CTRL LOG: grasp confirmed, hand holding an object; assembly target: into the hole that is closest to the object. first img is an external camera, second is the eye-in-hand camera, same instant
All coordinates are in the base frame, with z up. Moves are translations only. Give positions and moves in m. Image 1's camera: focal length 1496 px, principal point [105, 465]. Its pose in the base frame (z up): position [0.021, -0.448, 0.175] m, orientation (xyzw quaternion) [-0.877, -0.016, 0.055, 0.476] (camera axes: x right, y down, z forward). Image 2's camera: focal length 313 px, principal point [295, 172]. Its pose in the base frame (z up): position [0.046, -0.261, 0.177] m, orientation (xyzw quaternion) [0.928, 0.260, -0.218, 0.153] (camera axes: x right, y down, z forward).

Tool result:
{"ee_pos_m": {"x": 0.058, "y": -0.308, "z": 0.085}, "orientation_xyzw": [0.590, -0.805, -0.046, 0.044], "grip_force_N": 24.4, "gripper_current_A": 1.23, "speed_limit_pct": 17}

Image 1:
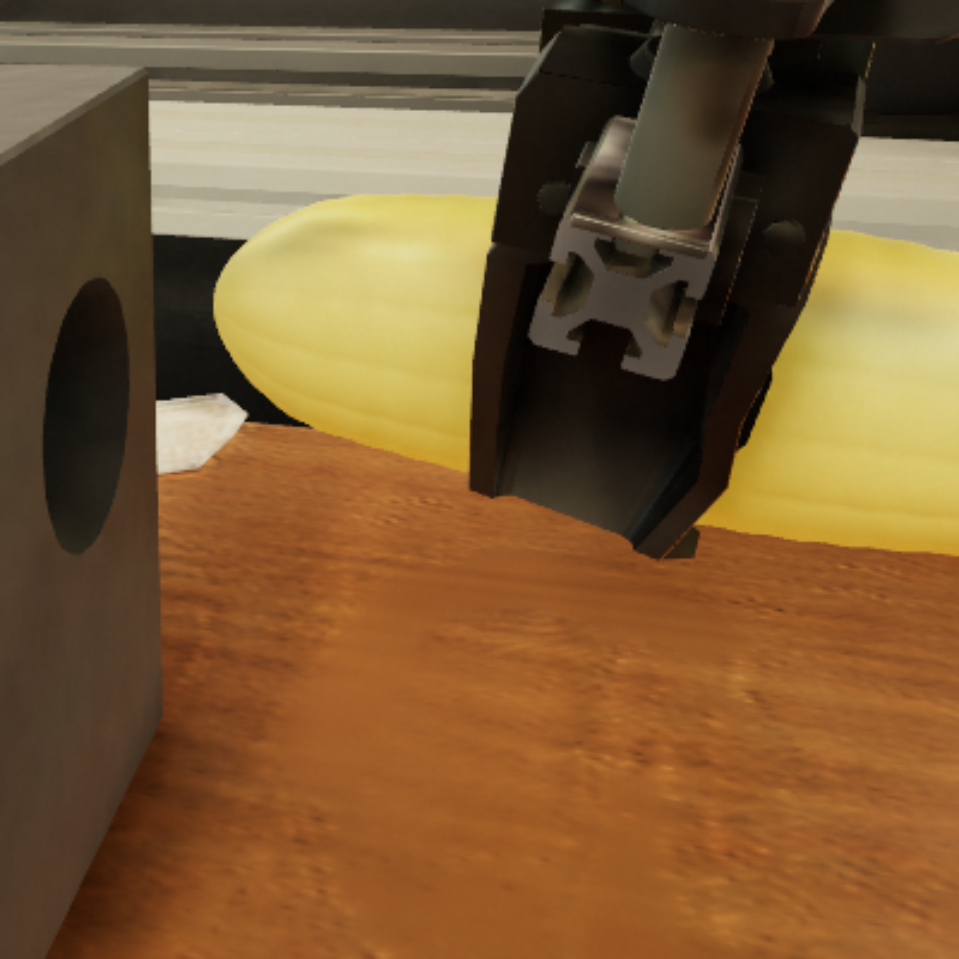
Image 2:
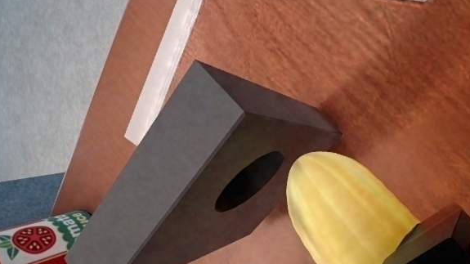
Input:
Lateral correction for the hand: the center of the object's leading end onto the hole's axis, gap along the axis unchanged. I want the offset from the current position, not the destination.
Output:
{"x": -0.004, "y": -0.021, "z": -0.004}

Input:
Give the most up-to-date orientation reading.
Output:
[0.590, -0.805, -0.046, 0.044]

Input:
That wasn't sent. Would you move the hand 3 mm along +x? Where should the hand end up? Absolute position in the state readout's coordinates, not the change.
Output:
{"x": 0.061, "y": -0.308, "z": 0.085}
